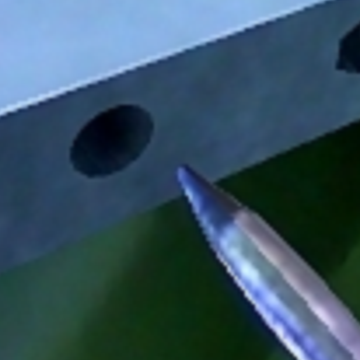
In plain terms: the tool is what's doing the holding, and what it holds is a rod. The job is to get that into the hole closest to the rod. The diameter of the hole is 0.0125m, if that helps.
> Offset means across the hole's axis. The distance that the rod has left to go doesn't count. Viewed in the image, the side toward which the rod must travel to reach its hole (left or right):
Left
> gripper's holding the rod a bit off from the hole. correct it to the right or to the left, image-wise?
to the left
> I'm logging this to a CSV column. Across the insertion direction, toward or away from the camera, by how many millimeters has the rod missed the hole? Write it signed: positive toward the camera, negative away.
-1.5
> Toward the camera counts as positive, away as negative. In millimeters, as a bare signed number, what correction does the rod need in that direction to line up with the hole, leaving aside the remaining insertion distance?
1.5
